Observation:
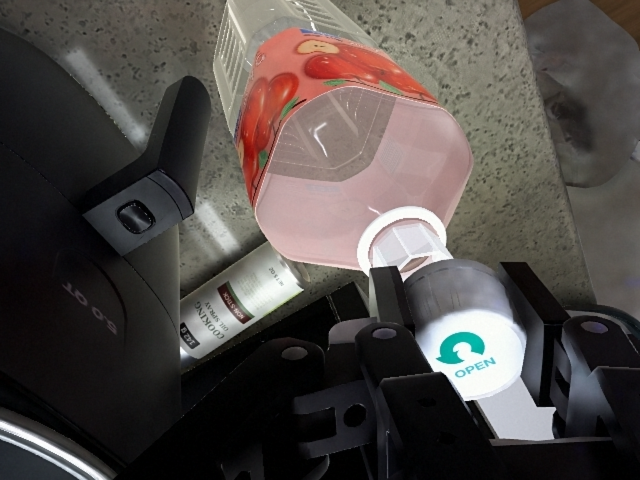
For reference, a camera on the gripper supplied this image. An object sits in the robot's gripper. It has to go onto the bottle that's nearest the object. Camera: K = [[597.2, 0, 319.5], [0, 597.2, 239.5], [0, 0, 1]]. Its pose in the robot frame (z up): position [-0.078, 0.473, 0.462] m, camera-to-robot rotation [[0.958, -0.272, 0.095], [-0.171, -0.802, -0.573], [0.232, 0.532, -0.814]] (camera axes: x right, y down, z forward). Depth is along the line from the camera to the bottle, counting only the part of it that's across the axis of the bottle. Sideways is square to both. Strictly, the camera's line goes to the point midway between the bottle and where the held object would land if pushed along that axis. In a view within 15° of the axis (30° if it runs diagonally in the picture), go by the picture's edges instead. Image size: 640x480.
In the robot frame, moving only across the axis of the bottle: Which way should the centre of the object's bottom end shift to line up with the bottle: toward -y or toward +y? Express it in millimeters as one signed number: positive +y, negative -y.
-15.2
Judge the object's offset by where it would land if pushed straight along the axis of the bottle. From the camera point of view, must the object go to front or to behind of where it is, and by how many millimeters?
To behind, 15.2 mm
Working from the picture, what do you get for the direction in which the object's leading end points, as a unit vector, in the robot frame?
[0.23, -0.08, -0.97]
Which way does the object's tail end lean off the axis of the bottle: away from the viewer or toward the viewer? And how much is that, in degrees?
toward, 9 degrees
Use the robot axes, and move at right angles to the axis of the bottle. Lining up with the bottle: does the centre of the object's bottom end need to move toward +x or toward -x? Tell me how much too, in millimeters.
+x, 2.7 mm
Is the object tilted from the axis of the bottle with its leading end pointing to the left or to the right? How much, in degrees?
right, 11 degrees
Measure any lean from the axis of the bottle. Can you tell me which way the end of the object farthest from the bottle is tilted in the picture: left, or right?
Left
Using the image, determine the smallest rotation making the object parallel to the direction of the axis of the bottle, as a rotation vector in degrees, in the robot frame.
[5, 13, 0]
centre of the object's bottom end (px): [450, 306]
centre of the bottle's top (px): [423, 282]
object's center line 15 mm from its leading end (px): [460, 343]
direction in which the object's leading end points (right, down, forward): [0.01, -0.51, 0.86]
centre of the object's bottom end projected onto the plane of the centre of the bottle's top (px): [411, 247]
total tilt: 14 degrees
